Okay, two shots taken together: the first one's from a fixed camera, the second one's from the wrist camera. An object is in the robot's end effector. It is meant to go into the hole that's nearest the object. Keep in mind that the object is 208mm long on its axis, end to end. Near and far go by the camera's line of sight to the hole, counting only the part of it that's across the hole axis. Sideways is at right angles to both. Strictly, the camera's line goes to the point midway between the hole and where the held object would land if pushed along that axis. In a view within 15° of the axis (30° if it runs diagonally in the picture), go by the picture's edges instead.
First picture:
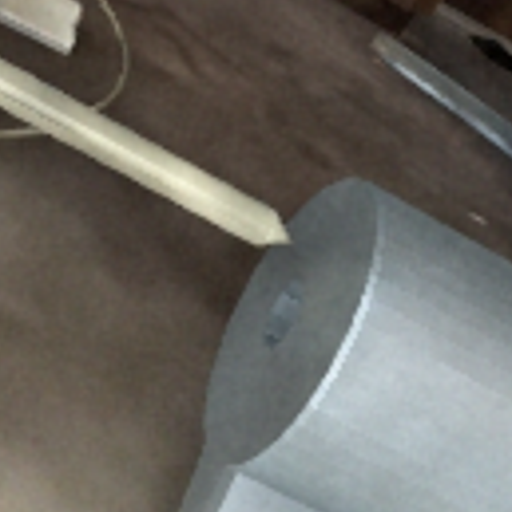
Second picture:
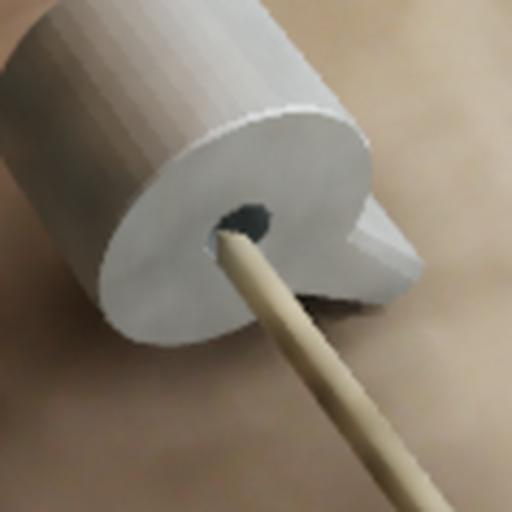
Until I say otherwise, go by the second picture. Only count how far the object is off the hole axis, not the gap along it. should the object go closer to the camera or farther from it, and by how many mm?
farther from the camera, 6 mm
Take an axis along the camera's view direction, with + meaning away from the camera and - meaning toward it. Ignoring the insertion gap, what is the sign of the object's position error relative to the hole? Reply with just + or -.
-
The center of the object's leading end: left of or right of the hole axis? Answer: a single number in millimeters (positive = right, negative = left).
-2
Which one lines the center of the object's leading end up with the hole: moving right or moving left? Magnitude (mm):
right, 2 mm
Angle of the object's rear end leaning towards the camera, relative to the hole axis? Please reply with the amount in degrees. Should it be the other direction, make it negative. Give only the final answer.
0
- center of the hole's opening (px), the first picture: (283, 314)
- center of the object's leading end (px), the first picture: (290, 242)
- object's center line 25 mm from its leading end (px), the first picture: (66, 119)
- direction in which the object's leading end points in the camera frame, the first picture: [0.86, 0.48, 0.17]
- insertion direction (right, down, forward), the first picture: [0.86, 0.48, 0.16]
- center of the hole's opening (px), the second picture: (238, 231)
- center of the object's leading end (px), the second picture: (217, 230)
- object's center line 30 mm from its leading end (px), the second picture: (385, 458)
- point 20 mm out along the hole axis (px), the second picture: (343, 377)
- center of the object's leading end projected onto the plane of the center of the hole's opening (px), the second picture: (203, 210)
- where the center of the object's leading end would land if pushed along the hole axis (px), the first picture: (314, 255)
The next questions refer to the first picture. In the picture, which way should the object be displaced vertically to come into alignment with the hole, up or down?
Down
